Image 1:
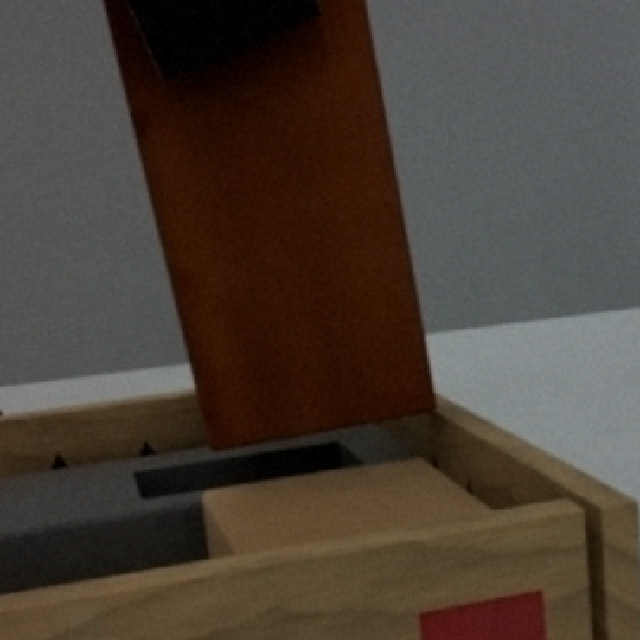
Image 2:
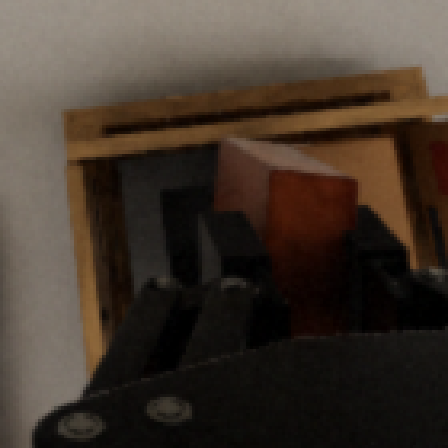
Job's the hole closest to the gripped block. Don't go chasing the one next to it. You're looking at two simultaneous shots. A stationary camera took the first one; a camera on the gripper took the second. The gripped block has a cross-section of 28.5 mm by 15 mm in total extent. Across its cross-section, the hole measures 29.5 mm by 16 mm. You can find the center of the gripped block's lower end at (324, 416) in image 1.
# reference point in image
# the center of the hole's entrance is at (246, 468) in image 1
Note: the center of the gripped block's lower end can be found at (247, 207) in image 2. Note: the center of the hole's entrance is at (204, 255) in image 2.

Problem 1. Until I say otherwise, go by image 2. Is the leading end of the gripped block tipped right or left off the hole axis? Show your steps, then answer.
Leading end at (247, 207)
50 mm back along its center line: (297, 253)
If it were straight, that would be at (271, 221)
The difference has a component of 24.0 px right
At about 5.86 px/mm, that's 24.0 / 5.86 = 4.1 mm
Its back end leans asin(4.1 / 50) = 5° that way, so its leading end points left
So: Left

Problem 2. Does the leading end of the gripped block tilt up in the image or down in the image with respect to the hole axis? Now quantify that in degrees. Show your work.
Leading end at (247, 207)
50 mm back along its center line: (297, 253)
If it were straight, that would be at (271, 221)
The difference has a component of 31.7 px down in the image
At about 6.22 px/mm, that's 31.7 / 6.22 = 5.1 mm
Its back end leans asin(5.1 / 50) = 6° that way, so its leading end points up in the image
So: Up, 6°

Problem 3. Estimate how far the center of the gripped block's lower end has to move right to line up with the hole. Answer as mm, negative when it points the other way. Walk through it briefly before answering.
Leading end at (247, 207), hole at (204, 255)
Gap along the axis ≈ 7.9 mm
Pushed straight in, it lands at (244, 205)
Its miss has a component of 42.2 px right
Scale that way ≈ 4.49 px/mm
Offset = 42.2 / 4.49 = 9.4 mm
So: -9.4

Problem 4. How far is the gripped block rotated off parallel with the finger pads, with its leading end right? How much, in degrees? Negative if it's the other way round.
2

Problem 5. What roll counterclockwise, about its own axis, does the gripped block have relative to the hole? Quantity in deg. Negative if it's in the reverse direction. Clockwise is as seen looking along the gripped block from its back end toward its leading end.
-14

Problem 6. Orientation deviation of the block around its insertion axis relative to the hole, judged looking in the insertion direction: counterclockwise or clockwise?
clockwise

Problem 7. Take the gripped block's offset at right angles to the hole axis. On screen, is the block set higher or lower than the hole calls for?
higher

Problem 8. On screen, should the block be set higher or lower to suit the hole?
lower

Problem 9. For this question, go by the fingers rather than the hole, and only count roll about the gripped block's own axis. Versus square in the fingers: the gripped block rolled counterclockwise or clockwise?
Clockwise
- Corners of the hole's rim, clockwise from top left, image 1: (132, 472), (338, 440), (366, 464), (141, 500)
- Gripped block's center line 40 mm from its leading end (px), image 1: (259, 98)
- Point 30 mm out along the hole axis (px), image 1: (219, 246)
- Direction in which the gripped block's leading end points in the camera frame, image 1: [0.18, 0.93, 0.31]
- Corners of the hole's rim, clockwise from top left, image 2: (159, 190), (229, 181), (251, 323), (178, 331)
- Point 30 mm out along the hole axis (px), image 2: (211, 269)
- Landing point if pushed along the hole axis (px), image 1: (331, 475)
